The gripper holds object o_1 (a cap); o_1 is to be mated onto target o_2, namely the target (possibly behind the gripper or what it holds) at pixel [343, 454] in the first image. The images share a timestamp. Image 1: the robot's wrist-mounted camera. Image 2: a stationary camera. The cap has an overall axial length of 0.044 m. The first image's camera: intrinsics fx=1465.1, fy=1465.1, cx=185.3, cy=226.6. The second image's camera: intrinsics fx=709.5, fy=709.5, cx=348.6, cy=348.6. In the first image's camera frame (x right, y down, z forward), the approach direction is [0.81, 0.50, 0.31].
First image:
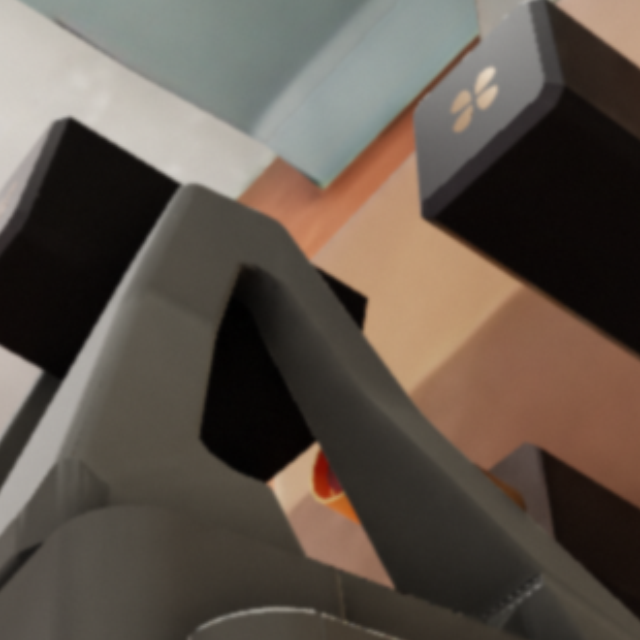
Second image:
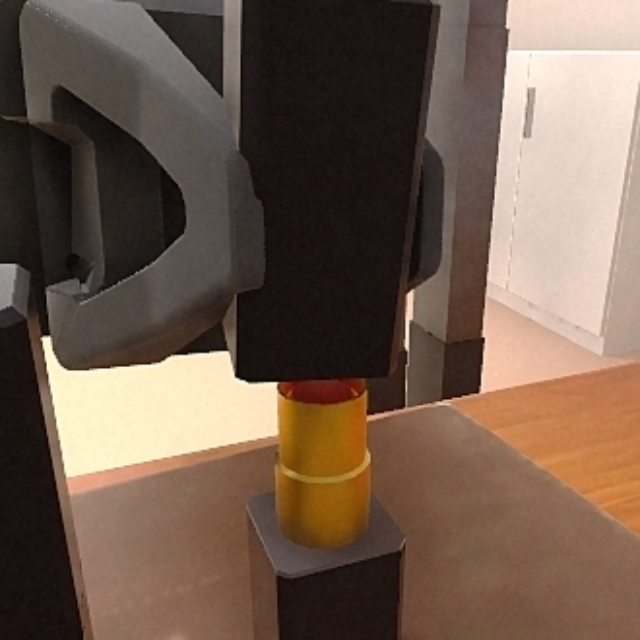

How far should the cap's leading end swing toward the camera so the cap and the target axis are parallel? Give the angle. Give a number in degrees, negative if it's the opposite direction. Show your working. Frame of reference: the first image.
If it were straight, the cap would be seen about 65° from end-on
It's seen about 70° from end-on
Its tail end leans 70 - 65 = 5° away from the camera, so its leading end points toward the camera
Final answer: -5

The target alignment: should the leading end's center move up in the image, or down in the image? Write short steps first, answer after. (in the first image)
Leading end at x=310, y=392, target at x=343, y=454
Gap along the axis ≈ 8.0 mm
Pushed straight on, it lands at x=360, y=422
Its miss has a component of 36.5 px up in the image
Scale that way ≈ 8.11 px/mm
Offset = 36.5 / 8.11 = 4.5 mm
Final answer: down

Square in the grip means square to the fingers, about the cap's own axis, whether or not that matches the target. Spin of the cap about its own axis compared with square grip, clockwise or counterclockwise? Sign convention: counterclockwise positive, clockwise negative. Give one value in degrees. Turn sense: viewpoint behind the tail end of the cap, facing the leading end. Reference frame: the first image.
-7
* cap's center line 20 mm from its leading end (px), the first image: x=173, y=311
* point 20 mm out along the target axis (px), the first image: x=212, y=378
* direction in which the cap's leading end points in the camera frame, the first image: [0.83, 0.50, 0.23]
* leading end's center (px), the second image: x=304, y=344
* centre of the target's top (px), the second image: x=322, y=385
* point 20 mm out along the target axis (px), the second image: x=320, y=251
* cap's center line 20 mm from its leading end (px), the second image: x=313, y=198
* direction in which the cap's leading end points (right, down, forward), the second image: [-0.08, 0.90, 0.42]
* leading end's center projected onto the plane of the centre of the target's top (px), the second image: x=305, y=397
